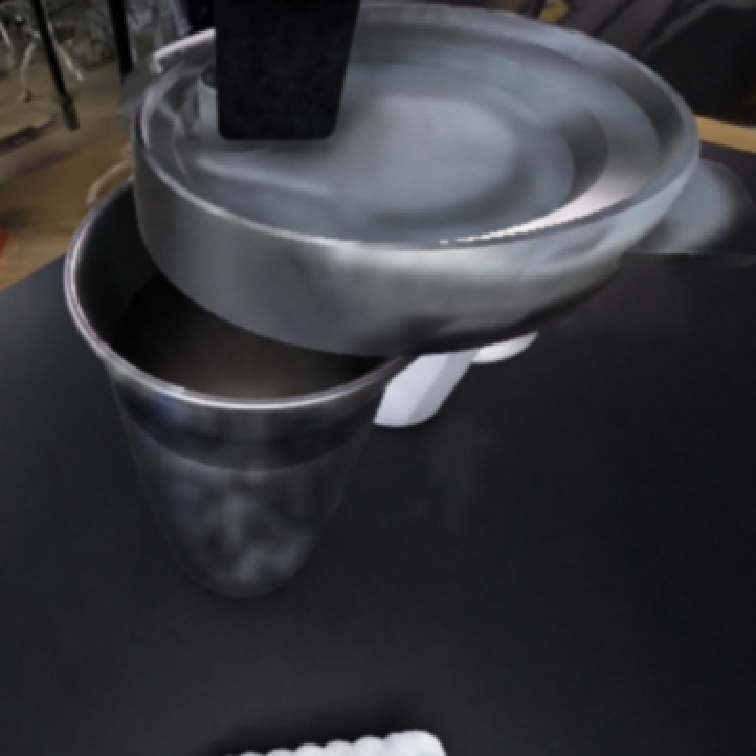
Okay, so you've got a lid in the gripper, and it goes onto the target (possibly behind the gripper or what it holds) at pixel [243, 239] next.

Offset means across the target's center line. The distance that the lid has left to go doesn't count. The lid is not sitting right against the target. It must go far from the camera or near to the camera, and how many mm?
Near to the camera, by 16 mm.

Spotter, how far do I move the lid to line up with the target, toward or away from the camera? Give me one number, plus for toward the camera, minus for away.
+16 mm

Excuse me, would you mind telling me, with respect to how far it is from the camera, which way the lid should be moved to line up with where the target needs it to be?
Nearer the camera

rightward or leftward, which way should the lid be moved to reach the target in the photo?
leftward
